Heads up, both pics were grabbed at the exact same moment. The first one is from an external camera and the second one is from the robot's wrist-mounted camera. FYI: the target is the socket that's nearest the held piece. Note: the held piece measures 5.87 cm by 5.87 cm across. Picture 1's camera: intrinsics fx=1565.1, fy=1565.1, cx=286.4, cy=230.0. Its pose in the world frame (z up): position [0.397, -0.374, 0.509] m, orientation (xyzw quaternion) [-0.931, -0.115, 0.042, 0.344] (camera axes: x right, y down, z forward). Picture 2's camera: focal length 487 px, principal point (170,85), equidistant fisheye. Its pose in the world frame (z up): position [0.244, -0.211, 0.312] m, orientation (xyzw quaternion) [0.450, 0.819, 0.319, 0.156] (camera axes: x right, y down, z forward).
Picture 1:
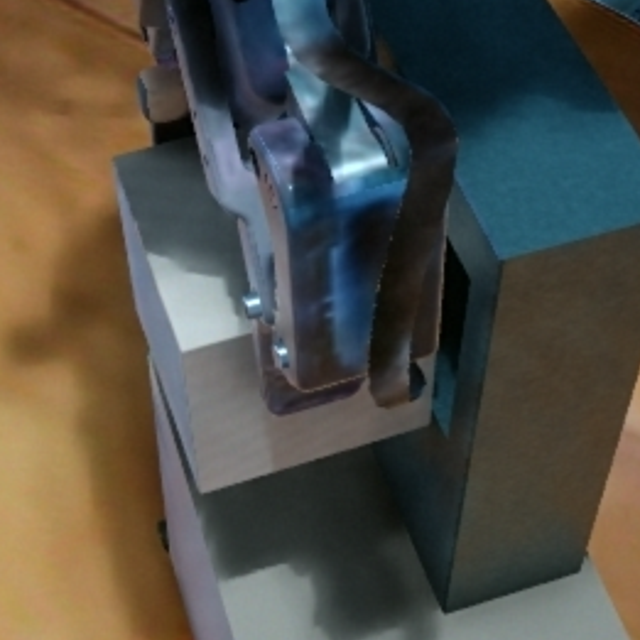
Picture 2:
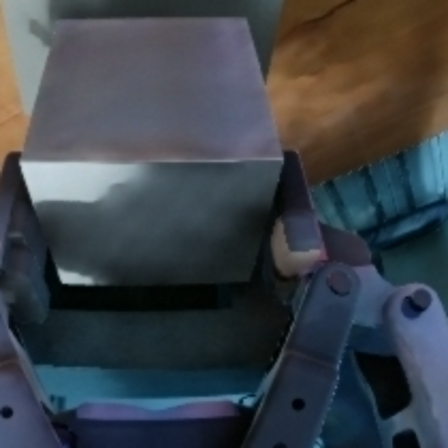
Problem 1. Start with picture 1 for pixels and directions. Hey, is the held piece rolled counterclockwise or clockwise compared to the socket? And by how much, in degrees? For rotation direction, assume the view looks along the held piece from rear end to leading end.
0°
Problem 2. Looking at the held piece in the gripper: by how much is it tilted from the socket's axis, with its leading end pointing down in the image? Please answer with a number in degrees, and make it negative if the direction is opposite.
-1
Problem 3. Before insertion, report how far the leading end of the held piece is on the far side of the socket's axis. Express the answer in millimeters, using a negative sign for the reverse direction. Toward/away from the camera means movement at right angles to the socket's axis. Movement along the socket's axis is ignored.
+9.7
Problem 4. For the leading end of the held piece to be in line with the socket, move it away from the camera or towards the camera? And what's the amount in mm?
towards, 9.7 mm
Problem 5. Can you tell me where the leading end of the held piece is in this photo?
(390,261)
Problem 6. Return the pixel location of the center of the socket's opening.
(408,265)
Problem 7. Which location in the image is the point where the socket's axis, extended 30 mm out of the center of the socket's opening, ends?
(287,296)
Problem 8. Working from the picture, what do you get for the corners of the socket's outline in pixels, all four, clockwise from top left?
(368,85), (470,280), (447,440), (358,253)
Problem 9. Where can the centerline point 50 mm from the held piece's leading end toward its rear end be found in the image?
(191,317)
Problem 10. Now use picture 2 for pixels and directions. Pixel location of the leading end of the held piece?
(154,209)
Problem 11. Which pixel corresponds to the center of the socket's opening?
(133,228)
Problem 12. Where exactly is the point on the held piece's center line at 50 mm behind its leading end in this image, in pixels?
(151,101)
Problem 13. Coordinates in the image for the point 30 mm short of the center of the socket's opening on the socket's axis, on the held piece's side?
(128,174)
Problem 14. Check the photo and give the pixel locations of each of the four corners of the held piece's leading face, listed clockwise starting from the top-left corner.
(79,148), (230,146), (249,282), (61,284)
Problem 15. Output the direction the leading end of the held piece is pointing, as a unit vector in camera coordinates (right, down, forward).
[-0.01, 0.77, 0.64]
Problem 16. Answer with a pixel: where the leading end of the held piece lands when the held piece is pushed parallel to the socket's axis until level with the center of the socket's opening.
(155,211)
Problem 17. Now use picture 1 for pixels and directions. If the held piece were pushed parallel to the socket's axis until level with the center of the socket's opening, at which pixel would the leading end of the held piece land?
(395,260)
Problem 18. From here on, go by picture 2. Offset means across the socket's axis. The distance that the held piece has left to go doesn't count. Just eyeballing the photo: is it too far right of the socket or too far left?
It's too far right.
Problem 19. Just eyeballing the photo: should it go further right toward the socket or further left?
It should go further left.
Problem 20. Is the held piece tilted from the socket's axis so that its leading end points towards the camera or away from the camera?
towards
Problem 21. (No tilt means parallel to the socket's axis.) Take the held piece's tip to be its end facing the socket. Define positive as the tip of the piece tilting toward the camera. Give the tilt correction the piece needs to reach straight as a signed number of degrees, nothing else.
-2
